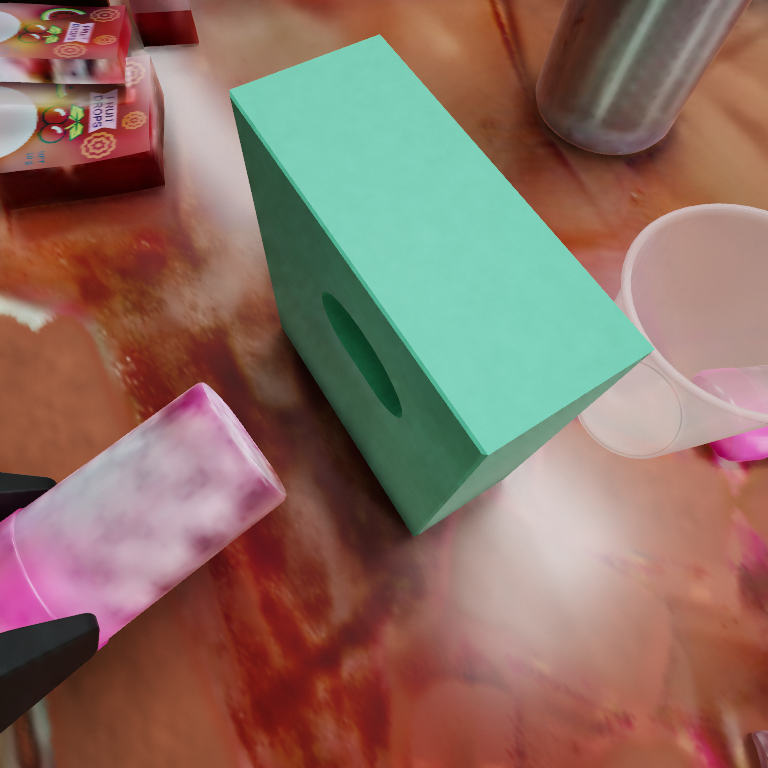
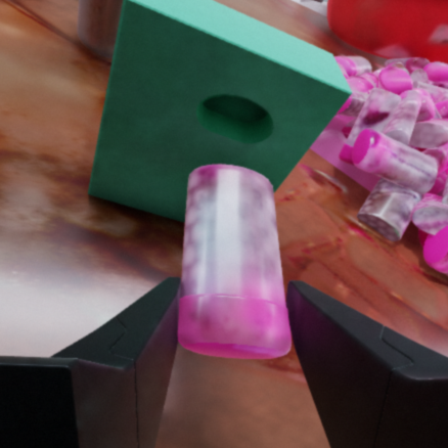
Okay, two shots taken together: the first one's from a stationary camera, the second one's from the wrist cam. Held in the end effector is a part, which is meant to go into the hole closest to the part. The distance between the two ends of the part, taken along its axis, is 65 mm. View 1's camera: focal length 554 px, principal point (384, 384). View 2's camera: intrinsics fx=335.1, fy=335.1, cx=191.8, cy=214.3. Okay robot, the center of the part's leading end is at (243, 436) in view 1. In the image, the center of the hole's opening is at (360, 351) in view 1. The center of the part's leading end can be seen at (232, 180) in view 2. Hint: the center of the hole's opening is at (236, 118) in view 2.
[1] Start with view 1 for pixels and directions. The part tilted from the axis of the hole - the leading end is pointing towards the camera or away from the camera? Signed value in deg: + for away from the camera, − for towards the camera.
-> -8
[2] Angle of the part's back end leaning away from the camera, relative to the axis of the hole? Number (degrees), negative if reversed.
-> 8
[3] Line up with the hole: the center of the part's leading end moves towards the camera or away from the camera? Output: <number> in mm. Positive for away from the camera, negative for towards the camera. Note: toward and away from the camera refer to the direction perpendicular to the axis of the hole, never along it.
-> -6.8
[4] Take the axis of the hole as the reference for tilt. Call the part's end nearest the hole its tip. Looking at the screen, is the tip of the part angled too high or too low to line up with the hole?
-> Too high
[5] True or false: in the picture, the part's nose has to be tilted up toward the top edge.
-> False
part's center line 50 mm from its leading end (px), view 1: (60, 574)
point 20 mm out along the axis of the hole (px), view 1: (284, 392)
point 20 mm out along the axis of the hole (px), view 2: (237, 145)
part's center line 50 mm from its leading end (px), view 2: (235, 305)
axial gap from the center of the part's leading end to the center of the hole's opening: 32.7 mm
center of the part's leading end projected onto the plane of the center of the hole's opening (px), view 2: (232, 133)
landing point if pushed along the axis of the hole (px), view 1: (362, 370)
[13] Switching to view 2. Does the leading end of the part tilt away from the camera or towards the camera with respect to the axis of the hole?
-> towards
